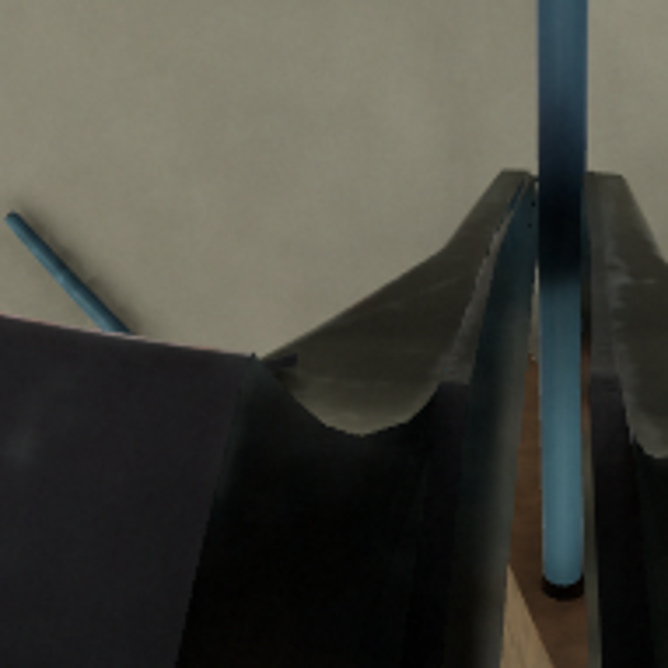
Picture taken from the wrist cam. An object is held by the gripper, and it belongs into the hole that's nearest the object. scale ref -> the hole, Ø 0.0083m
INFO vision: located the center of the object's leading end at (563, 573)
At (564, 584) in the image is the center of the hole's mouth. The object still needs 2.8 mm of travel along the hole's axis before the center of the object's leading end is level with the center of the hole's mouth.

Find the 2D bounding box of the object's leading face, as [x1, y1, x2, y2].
[543, 558, 582, 588]
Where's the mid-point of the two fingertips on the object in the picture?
(562, 167)
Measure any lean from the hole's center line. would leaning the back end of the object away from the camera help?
yes
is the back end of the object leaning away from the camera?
no
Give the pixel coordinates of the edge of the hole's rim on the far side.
(564, 568)
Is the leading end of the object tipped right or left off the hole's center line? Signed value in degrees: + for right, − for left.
0
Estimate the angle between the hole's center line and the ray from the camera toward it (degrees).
45°
